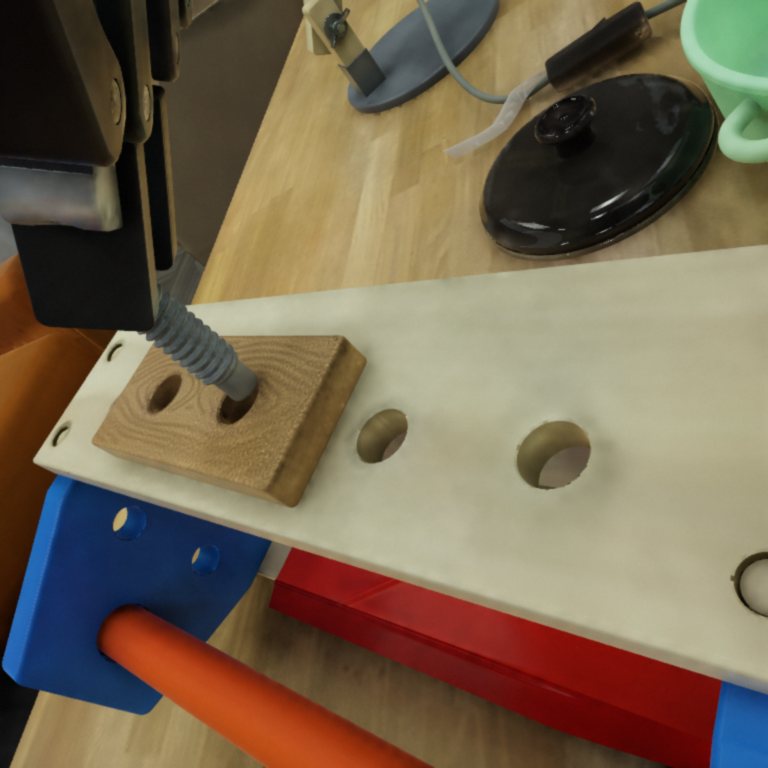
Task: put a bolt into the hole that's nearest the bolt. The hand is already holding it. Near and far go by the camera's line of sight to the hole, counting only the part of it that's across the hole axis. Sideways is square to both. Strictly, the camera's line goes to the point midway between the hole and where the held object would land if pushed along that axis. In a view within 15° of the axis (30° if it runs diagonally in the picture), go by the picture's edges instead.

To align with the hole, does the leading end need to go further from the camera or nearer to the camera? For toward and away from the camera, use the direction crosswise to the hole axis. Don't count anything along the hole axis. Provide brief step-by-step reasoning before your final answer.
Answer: Leading end at (246, 388), hole at (237, 400)
Gap along the axis ≈ 0.7 mm
Pushed straight in, it lands at (248, 389)
Its miss has a component of 2.0 px nearer to the camera
Scale that way ≈ 2.08 px/mm
Offset = 2.0 / 2.08 = 1.0 mm
Answer: further
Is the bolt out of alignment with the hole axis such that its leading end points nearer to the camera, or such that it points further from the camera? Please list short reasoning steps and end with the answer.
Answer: If it were straight, the bolt would be seen about 59° from end-on
It's seen about 63° from end-on
Its tail end leans 63 - 59 = 4° further from the camera, so its leading end points nearer to the camera
Answer: nearer
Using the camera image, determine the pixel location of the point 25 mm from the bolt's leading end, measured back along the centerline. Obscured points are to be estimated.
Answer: (168, 324)
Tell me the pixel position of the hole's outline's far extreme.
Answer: (226, 392)
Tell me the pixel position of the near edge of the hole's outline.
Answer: (248, 409)
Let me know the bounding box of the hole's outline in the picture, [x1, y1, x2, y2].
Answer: [218, 378, 257, 423]
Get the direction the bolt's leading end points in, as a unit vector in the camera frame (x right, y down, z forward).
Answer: [0.58, 0.57, 0.58]
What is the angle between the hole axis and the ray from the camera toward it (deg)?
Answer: 59°
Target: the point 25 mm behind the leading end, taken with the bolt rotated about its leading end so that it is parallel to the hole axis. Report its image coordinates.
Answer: (168, 328)
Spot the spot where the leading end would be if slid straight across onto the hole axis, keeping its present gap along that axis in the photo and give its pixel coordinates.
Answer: (235, 399)
